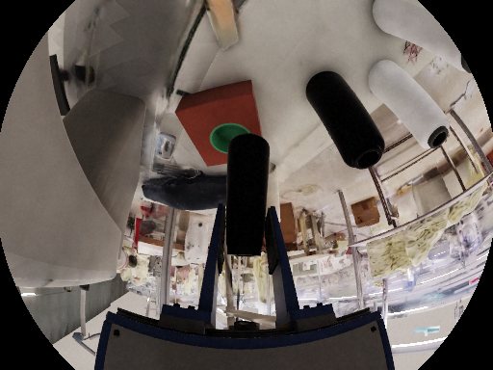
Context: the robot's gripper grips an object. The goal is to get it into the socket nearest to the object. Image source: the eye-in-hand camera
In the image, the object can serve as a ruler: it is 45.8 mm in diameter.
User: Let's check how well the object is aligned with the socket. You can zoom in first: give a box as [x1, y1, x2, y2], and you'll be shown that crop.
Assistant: [120, 70, 350, 300]
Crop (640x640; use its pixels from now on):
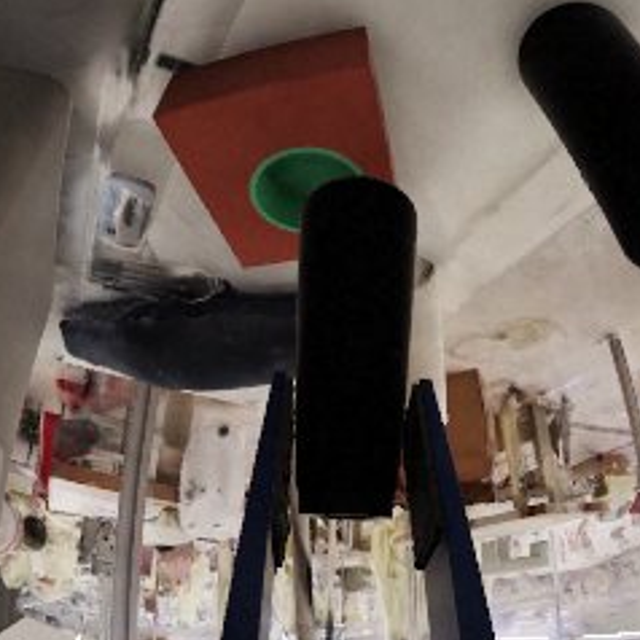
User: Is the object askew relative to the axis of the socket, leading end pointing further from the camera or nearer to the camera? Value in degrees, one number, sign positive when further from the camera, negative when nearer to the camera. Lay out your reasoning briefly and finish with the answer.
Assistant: If it were straight, the object would be seen about 46° from end-on
It's seen about 50° from end-on
Its rear end leans 50 - 46 = 4° further from the camera, so its leading end points nearer to the camera
Answer: -4
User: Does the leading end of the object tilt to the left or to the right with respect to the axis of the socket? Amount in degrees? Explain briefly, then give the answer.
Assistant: Leading end at [359, 211]
50 mm back along its center line: [353, 325]
If it were straight, that would be at [363, 319]
The difference has a component of 9.0 px to the left
At about 2.96 px/mm, that's 9.0 / 2.96 = 3.0 mm
Its rear end leans asin(3.0 / 50) = 3° that way, so its leading end points to the right
Answer: Right, 3 degrees
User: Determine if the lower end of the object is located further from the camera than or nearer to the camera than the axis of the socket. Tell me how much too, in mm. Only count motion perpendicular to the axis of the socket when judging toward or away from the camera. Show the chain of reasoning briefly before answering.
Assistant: Leading end at [359, 211], socket at [309, 193]
Gap along the axis ≈ 20.9 mm
Pushed straight in, it lands at [357, 176]
Its miss has a component of 17.7 px nearer to the camera
Scale that way ≈ 1.7 px/mm
Offset = 17.7 / 1.7 = 10.4 mm
Answer: Nearer, 10.4 mm
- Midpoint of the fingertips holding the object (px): [350, 407]
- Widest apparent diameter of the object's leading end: 110 px
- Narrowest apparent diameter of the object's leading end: 70 px
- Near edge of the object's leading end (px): [361, 173]
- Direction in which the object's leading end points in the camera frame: [0.04, -0.89, 0.45]
